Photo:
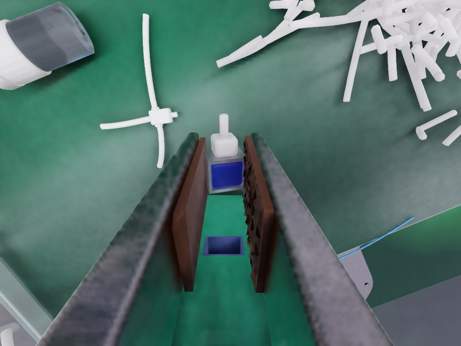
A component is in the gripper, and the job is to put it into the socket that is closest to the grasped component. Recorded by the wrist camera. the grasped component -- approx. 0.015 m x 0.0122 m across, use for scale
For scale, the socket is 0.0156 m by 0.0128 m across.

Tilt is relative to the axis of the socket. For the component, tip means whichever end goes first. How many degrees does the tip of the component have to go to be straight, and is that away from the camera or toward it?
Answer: 13°, toward the camera
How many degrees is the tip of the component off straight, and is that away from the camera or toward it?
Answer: 13°, away from the camera
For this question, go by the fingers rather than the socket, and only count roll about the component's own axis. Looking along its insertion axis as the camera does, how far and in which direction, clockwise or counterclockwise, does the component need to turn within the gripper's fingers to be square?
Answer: It needs to turn 15° clockwise in the fingers.
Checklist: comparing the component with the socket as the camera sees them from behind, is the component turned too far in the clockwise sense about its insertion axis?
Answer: No
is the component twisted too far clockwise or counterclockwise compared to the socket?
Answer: counterclockwise
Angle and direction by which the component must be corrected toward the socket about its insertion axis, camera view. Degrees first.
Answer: 15° clockwise
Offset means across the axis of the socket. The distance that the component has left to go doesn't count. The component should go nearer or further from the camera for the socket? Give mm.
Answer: Nearer, 1.8 mm.
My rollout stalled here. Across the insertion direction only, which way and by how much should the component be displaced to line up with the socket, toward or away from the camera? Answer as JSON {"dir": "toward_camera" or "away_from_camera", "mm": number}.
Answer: {"dir": "toward_camera", "mm": 1.8}
